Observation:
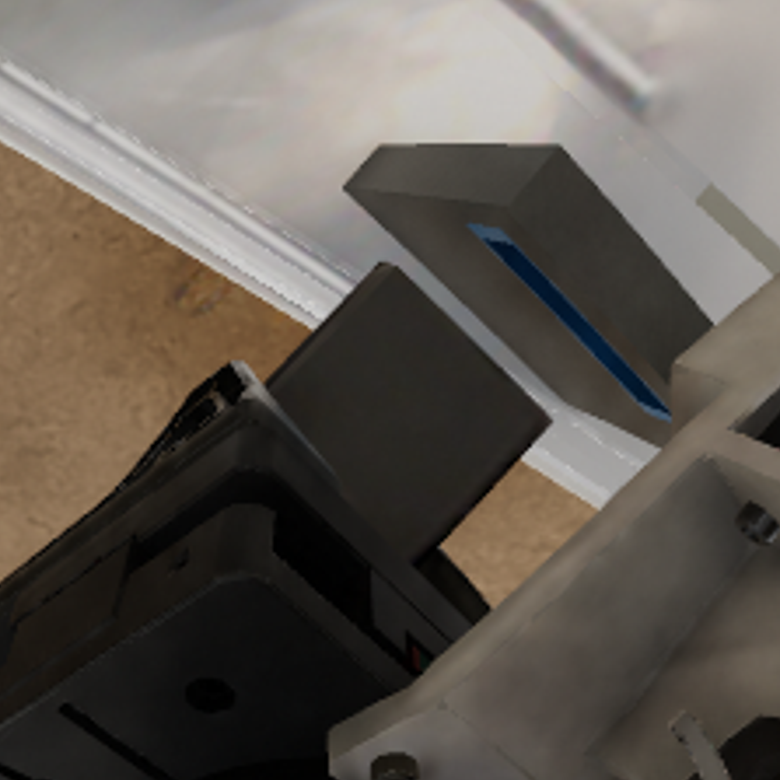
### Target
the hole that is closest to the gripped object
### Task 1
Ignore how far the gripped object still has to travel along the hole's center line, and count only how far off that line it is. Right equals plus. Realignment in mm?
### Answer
16.7 mm
